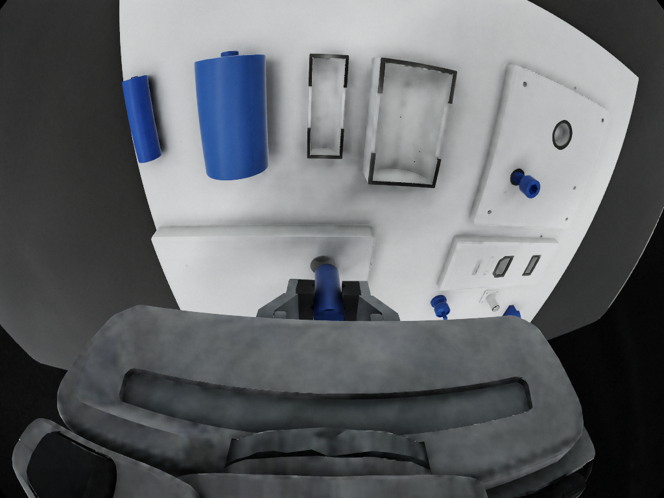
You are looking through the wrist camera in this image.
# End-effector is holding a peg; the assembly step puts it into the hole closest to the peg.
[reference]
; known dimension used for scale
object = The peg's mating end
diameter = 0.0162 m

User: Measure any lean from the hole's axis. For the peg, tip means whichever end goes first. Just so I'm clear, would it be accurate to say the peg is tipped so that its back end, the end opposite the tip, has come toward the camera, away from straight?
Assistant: Yes
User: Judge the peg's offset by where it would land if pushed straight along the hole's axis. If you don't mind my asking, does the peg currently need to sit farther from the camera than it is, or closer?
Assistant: closer
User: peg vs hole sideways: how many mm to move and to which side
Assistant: 2.0 mm, left
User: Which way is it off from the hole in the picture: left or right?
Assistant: Right
